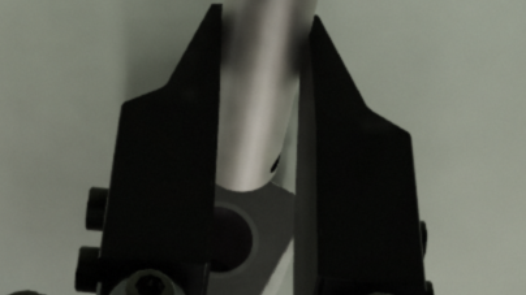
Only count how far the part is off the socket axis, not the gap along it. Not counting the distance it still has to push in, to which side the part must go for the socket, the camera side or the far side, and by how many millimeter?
To the camera side, 1 mm.

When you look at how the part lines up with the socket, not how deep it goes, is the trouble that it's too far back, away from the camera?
Yes

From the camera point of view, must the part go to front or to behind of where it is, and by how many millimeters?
To front, 1 mm

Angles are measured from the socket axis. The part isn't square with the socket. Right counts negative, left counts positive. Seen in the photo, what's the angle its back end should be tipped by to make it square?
-2°

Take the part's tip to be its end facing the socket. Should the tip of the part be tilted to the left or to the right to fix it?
The tip should be tilted to the left.

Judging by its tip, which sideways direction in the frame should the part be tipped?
Left

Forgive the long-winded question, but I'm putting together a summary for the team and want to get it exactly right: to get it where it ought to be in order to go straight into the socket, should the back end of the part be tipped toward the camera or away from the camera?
Toward

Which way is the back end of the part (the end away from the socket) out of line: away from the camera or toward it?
Away from the camera
